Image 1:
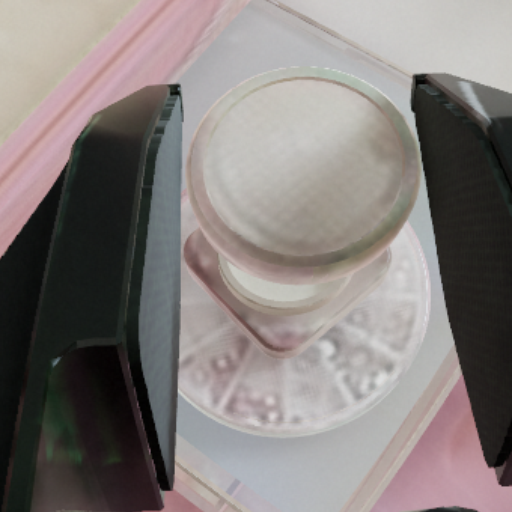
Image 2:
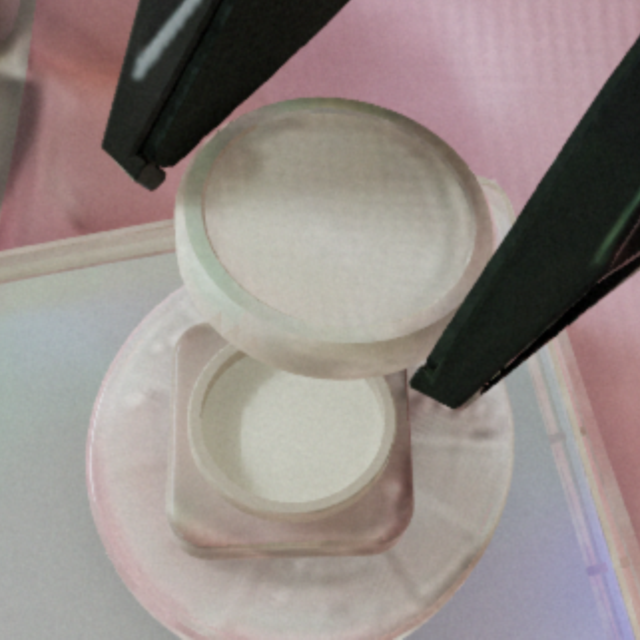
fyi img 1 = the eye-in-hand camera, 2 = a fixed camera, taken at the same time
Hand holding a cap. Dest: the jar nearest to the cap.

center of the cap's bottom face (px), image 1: (302, 181)
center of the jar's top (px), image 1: (288, 243)
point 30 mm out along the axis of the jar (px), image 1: (293, 164)
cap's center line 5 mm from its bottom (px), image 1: (304, 166)
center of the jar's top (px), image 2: (292, 416)
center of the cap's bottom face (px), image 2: (334, 246)
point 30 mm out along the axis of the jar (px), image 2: (298, 317)
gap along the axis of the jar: 3.6 cm
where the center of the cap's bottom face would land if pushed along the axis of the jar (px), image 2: (319, 377)
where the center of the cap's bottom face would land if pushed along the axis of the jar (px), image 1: (293, 274)
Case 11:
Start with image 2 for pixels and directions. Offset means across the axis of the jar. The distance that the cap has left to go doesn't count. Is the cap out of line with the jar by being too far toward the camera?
No
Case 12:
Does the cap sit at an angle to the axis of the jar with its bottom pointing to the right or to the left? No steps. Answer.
left
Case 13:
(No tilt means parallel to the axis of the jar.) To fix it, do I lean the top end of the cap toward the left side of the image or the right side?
Left side
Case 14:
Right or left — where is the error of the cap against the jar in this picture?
Right
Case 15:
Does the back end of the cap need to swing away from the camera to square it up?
No
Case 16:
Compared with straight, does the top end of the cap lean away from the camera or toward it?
away
